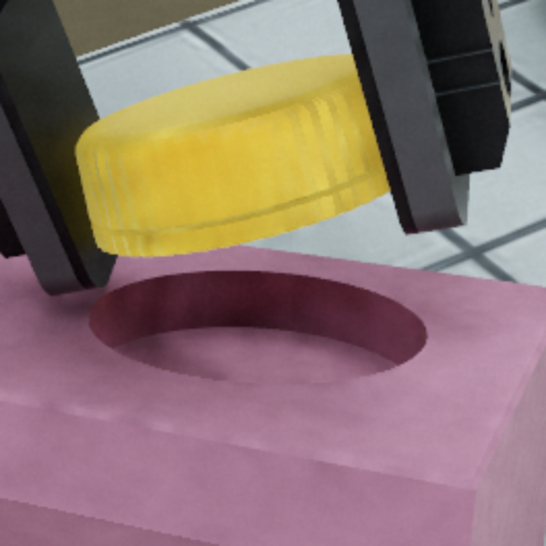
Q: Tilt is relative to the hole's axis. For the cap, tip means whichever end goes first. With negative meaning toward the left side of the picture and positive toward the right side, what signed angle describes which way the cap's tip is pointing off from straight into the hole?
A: +16°
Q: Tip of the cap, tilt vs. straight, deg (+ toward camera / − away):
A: 2°
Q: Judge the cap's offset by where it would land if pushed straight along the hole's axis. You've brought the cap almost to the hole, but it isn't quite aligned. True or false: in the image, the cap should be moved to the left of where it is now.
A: False
